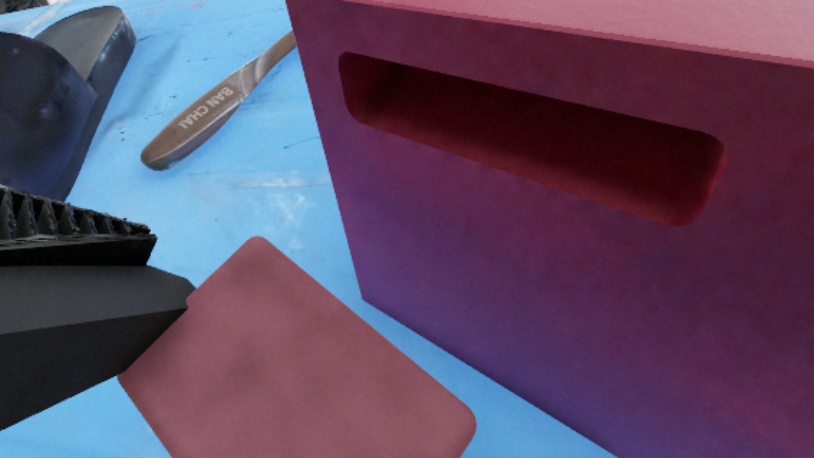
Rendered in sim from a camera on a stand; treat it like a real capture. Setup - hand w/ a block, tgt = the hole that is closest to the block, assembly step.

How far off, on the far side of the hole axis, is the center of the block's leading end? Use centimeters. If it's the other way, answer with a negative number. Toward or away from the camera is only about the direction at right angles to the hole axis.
3.2
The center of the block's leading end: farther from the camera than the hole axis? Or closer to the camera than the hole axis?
farther
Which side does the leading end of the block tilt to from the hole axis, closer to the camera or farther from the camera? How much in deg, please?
closer, 4°
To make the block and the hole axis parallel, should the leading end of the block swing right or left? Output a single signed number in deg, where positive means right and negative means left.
-3
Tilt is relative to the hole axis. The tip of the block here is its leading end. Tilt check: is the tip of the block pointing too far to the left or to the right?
right
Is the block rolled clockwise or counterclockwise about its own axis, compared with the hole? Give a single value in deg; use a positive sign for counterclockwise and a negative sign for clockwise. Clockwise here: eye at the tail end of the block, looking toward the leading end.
-9
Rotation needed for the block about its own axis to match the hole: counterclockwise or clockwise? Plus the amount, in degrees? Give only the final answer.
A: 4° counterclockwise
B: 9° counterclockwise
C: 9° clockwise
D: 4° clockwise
B
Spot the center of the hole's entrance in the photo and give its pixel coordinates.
(484, 126)
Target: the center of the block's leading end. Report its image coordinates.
(353, 317)
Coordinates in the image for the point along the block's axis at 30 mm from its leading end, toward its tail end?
(238, 452)
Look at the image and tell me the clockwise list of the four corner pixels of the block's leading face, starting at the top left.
(256, 227), (484, 415), (473, 428), (266, 252)
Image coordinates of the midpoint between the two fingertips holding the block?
(297, 395)
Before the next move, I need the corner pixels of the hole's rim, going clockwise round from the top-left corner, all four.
(334, 48), (739, 140), (690, 234), (348, 119)
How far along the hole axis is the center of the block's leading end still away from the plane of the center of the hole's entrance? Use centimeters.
2.8 cm
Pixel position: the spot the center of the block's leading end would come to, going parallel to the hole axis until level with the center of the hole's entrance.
(429, 215)
